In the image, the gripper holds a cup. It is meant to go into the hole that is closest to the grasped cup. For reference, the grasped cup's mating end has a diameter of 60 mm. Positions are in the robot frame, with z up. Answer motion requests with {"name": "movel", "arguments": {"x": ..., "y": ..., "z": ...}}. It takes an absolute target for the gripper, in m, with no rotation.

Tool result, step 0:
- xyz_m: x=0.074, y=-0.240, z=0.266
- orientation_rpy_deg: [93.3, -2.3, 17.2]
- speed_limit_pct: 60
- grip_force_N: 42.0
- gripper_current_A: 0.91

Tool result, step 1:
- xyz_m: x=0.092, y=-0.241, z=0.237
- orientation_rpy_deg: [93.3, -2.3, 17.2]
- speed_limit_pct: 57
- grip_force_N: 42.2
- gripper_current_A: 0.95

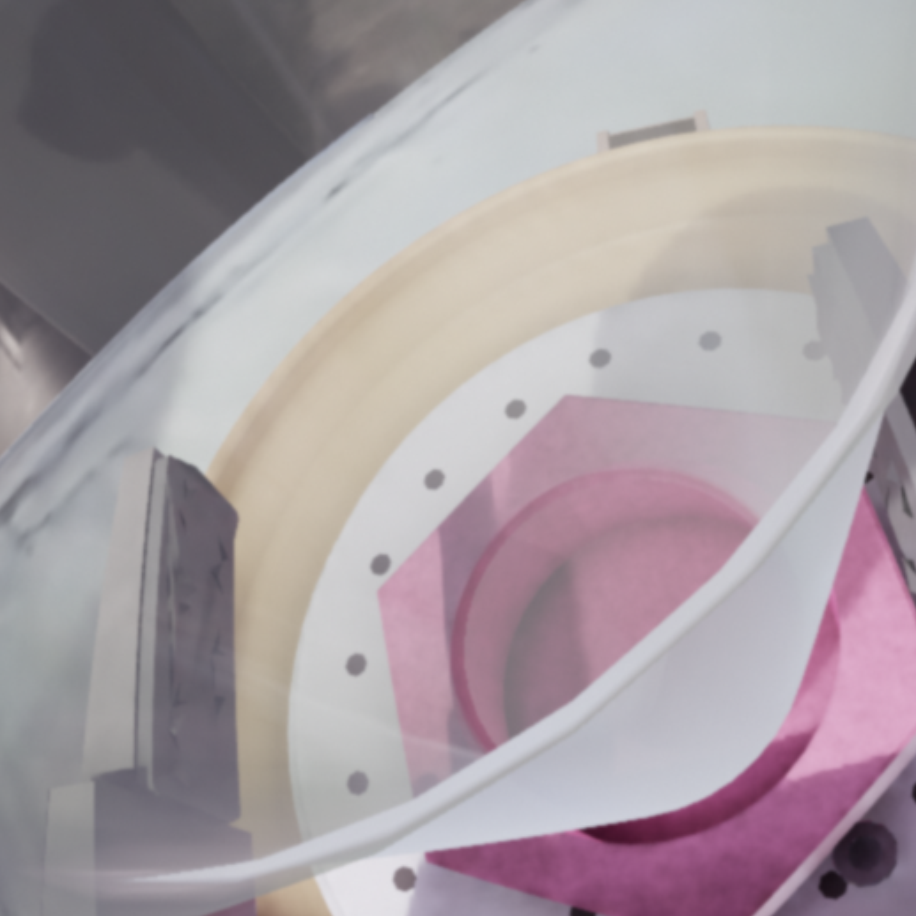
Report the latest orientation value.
[93.3, -2.3, 17.2]

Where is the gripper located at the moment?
x=0.092, y=-0.241, z=0.237

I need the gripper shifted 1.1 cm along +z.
{"name": "movel", "arguments": {"x": 0.092, "y": -0.241, "z": 0.248}}

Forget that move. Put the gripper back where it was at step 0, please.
{"name": "movel", "arguments": {"x": 0.074, "y": -0.240, "z": 0.266}}
